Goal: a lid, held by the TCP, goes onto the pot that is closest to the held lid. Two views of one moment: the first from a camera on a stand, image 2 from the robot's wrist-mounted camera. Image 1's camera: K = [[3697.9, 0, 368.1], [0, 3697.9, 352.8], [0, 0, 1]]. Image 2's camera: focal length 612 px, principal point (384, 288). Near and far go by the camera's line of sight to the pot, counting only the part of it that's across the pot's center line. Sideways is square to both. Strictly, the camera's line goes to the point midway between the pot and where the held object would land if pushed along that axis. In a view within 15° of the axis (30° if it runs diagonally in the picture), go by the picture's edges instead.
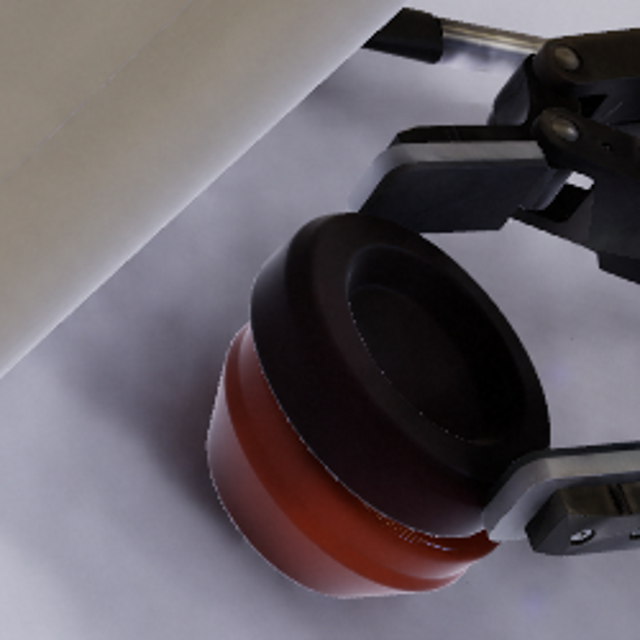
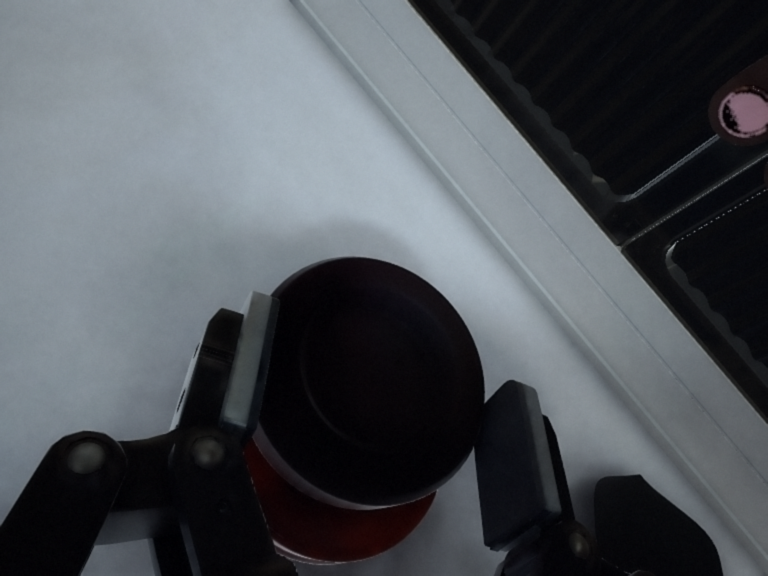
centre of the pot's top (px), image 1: (395, 414)
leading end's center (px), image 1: (376, 394)
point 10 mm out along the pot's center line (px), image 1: (429, 385)
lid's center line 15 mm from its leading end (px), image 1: (429, 351)
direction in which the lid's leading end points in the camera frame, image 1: [-0.67, 0.55, 0.50]
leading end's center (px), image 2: (356, 384)
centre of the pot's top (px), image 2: (343, 431)
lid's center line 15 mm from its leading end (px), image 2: (379, 367)
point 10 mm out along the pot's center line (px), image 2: (358, 422)
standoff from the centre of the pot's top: 5.9 mm
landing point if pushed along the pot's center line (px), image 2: (348, 390)
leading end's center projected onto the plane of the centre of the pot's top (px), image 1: (355, 411)
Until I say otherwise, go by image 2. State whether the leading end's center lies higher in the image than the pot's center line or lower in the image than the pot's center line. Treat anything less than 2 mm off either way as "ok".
higher
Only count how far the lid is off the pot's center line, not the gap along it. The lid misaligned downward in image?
No
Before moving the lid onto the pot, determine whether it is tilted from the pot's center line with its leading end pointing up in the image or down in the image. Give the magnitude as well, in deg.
up, 1°
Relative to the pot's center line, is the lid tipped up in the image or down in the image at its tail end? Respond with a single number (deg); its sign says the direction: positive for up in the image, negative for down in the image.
-1
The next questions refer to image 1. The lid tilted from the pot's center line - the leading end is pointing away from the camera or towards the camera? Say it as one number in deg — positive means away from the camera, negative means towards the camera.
0
